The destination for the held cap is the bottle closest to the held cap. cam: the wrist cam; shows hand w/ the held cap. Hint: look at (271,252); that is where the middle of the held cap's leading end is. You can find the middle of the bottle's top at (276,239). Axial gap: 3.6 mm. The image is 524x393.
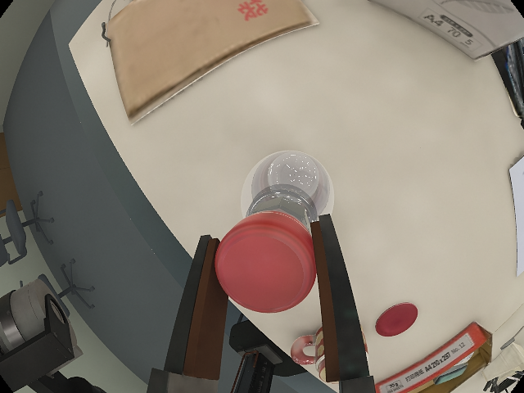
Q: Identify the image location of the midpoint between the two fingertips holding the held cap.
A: (267,243)
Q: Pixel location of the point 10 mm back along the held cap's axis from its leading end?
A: (266,263)
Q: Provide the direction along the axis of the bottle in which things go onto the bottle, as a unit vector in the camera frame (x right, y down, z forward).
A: [0.18, -0.21, 0.96]
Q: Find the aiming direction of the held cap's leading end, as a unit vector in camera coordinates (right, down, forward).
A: [0.19, -0.12, 0.97]
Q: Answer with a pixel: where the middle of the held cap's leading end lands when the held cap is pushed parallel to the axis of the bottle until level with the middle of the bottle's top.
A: (272,248)
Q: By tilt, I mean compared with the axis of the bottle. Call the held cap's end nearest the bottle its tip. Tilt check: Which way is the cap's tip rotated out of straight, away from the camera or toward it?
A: The tip is rotated 5° away from the camera.
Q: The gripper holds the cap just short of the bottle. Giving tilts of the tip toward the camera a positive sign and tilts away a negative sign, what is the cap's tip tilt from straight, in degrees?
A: -5°
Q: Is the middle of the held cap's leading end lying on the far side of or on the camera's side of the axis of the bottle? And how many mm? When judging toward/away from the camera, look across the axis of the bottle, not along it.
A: far side, 4 mm
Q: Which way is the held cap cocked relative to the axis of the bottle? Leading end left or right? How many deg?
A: right, 2°
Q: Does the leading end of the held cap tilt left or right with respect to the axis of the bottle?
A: right
